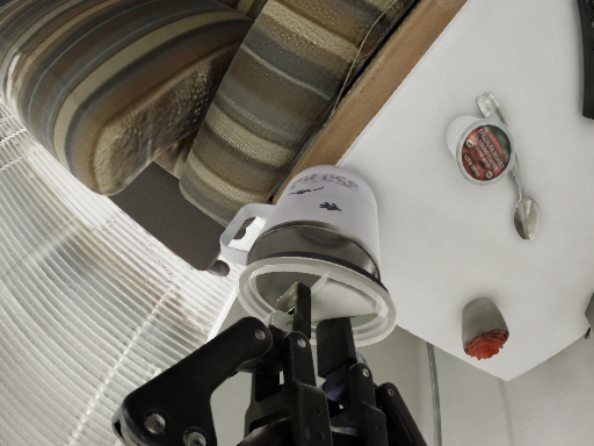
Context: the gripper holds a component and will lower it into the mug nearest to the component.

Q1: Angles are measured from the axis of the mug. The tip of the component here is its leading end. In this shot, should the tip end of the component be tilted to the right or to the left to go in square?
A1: It should be tilted to the left.
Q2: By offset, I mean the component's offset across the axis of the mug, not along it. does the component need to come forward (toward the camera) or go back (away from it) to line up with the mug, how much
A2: back, 7.8 mm
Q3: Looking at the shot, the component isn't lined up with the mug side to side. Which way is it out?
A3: Right
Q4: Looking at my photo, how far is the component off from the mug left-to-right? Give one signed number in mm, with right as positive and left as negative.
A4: +5.9 mm
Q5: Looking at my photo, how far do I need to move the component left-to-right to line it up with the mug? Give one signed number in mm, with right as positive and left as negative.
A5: -5.9 mm
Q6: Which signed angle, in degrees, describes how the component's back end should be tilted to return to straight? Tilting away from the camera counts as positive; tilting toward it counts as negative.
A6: -10°
